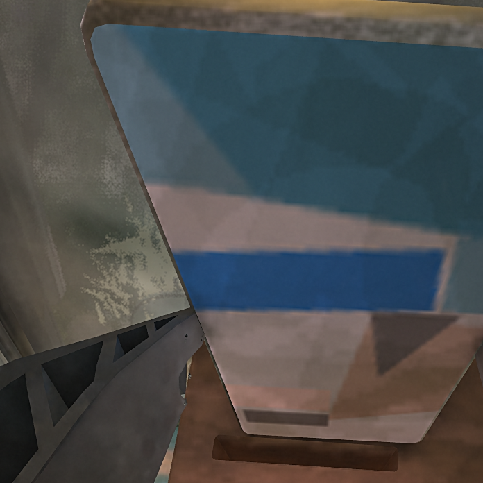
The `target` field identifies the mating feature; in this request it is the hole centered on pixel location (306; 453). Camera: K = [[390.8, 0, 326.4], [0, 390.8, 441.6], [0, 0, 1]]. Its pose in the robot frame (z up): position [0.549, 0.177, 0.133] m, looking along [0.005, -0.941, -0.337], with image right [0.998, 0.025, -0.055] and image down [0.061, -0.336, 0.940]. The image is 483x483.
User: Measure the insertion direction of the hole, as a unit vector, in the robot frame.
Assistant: [-0.03, -1.00, 0.00]
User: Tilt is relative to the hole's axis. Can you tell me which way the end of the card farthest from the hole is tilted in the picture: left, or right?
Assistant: Left
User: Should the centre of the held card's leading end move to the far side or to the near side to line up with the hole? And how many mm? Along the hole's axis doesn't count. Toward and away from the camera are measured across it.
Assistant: near side, 8 mm
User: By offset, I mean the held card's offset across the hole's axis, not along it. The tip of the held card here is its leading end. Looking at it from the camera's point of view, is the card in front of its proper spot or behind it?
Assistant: behind
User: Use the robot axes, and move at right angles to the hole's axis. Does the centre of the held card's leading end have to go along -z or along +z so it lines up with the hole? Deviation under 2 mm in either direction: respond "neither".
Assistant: +z
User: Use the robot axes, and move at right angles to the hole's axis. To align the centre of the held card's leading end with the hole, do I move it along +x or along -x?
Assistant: -x
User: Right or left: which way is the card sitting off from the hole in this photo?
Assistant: right
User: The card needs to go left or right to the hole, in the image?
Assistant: Left
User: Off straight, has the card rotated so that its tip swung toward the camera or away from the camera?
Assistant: Toward the camera
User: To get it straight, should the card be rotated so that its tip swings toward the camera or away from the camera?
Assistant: Away from the camera
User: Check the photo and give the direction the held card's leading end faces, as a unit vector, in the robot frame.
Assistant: [0.00, -1.00, 0.06]
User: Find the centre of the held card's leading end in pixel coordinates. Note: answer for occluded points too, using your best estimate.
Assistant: (331, 432)
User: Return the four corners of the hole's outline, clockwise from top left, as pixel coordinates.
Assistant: (215, 434), (398, 446), (398, 471), (211, 459)
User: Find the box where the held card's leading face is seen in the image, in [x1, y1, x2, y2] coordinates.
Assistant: [244, 419, 417, 445]
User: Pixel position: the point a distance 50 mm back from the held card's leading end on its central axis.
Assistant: (340, 346)
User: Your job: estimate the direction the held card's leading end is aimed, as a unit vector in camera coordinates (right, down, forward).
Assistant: [-0.03, 0.39, 0.92]
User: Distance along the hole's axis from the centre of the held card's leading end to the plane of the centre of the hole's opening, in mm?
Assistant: 4 mm
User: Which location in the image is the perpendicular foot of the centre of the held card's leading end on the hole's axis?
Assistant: (306, 449)
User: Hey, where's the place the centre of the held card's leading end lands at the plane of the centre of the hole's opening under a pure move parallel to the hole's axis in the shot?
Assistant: (330, 435)
